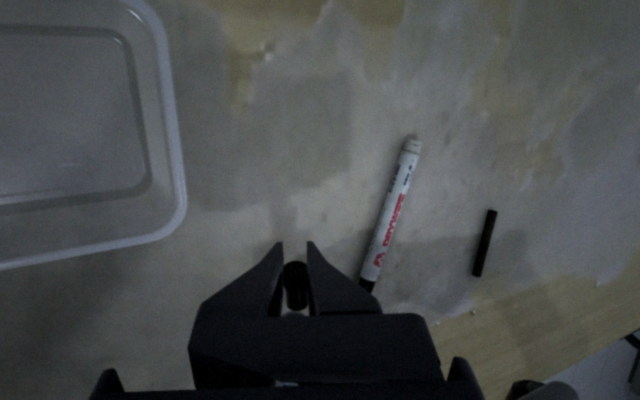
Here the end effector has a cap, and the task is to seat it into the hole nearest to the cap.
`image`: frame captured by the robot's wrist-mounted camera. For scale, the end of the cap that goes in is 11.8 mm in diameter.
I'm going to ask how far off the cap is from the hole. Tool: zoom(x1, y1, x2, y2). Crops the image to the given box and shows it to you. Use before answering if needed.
zoom(240, 250, 350, 360)
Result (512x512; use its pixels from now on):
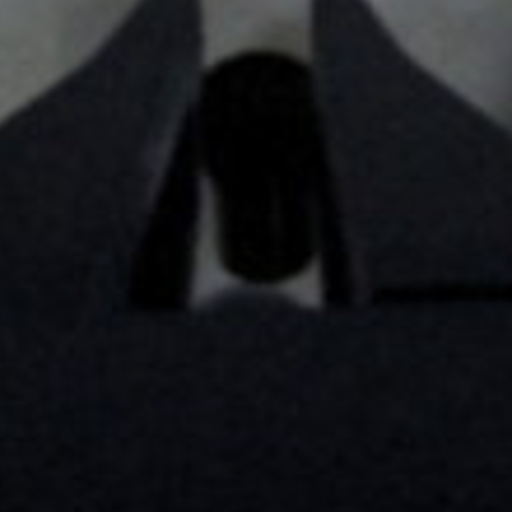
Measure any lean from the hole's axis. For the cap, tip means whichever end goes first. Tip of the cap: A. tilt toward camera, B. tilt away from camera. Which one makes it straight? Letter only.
A
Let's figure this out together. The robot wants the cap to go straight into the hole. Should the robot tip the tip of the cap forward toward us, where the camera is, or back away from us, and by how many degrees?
Forward toward us, 13.9 degrees.
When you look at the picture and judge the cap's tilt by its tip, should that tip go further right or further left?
The tip should go further left.
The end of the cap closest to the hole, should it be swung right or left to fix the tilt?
It should be swung left.
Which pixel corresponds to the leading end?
(267, 250)
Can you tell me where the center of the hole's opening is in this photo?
(255, 315)
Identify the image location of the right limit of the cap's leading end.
(318, 251)
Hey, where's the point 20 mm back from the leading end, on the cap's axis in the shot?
(259, 112)
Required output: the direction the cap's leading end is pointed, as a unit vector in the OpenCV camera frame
[0.01, 0.88, 0.48]
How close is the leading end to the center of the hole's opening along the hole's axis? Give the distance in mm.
10 mm
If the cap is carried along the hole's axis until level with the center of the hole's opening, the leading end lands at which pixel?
(256, 324)
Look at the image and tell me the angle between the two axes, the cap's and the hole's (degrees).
16.3°
